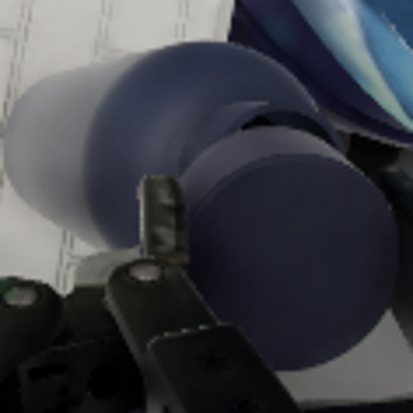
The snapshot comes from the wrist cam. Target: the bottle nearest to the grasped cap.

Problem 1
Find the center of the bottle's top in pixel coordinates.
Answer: (282, 179)

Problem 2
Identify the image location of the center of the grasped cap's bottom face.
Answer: (267, 224)

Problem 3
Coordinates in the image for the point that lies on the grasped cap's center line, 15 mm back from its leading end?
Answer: (279, 247)

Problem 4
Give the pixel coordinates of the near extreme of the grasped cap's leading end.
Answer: (170, 198)

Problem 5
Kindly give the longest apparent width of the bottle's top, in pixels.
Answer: 156

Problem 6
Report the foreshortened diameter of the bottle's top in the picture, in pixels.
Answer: 138

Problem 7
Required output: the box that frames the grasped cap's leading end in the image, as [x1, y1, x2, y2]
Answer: [166, 125, 363, 317]

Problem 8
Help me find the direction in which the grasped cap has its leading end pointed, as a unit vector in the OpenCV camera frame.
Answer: [-0.02, -0.19, 0.98]

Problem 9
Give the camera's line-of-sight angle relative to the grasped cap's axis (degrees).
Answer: 20

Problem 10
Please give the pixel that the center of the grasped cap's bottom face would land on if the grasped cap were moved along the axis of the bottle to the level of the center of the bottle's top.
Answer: (235, 215)

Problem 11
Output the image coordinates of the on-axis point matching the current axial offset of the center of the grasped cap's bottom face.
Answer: (317, 185)

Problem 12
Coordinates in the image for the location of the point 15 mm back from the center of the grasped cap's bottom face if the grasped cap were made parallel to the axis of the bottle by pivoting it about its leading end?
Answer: (300, 233)

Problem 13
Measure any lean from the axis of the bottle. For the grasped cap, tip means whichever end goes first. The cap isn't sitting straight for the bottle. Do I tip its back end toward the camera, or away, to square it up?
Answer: Away

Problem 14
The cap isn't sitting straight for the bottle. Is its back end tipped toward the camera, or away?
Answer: Toward

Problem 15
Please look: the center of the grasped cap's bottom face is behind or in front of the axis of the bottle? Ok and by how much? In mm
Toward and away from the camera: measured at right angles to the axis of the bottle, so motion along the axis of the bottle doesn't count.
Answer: 9.9 mm in front

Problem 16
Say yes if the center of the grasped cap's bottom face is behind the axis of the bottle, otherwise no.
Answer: No

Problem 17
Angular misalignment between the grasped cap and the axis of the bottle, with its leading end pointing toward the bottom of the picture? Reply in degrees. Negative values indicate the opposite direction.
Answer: -13

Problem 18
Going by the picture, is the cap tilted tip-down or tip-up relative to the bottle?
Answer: tip-up
